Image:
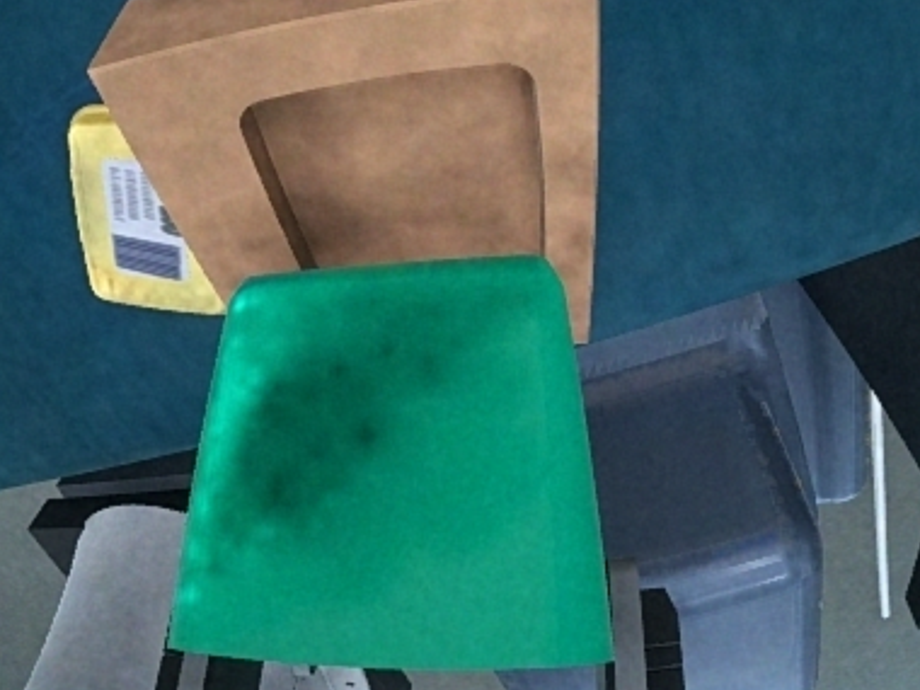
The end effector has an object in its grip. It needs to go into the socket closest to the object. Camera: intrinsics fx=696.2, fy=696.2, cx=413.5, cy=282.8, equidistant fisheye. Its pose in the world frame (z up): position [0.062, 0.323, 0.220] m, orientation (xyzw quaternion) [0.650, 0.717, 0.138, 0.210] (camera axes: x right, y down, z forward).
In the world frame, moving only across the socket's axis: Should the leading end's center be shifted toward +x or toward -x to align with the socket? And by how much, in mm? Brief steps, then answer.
Move to the right ≈ -1.4 mm, along [-0.09, 0.99, -0.13]
Move away from the viewer ≈ -8.4 mm, along [0.92, 0.03, -0.40]
x: -1.4 × -0.09 + -8.4 × 0.92 = -7.6 mm
=> -x, 7.6 mm
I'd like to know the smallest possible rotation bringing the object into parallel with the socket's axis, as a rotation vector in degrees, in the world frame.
[-1, -9, 2]
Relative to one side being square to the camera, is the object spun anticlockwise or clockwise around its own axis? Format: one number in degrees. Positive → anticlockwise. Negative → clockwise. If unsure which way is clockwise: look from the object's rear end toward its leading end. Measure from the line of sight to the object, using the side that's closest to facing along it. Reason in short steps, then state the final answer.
Across its leading end, its midline runs from x=294, y=349 to x=552, y=334
Square to the camera, that would run from x=289, y=340 to x=550, y=343
So it's rolled about 10° anticlockwise
=> 10
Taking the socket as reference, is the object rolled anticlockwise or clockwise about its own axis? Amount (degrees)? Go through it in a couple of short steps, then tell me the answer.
Across its leading end, its midline runs from x=294, y=349 to x=552, y=334
Matched to the socket, that would run from x=294, y=348 to x=552, y=334
So it's rolled about 0°
=> 0°
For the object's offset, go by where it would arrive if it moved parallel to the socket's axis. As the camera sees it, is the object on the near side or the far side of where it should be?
the far side
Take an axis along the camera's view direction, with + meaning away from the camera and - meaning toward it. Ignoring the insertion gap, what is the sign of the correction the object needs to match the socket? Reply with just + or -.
-
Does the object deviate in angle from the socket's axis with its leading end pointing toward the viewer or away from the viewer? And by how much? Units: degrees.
toward, 9°
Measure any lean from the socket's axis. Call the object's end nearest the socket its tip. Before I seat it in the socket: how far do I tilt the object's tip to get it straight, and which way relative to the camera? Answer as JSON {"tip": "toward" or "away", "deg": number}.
{"tip": "away", "deg": 9}
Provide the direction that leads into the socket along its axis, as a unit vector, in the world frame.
[-0.39, -0.15, -0.91]
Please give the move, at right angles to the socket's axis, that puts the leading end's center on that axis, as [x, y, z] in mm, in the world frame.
[-7.6, -1.6, 3.5]
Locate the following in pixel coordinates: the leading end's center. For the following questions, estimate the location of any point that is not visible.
x=419, y=342
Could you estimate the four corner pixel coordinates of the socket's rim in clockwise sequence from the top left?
x=226, y=104, x=537, y=56, x=547, y=297, x=325, y=322
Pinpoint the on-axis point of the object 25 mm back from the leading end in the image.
x=418, y=456
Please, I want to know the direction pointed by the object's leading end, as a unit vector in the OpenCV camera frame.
[0.01, -0.87, 0.49]
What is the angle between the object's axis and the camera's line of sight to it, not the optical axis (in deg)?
66°
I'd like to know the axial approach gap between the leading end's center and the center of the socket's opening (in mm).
29.7 mm
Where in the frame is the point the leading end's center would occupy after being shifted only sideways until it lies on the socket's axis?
x=412, y=319
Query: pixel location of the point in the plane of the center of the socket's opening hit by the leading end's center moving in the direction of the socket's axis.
x=417, y=238
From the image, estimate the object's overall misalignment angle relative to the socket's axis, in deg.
9°
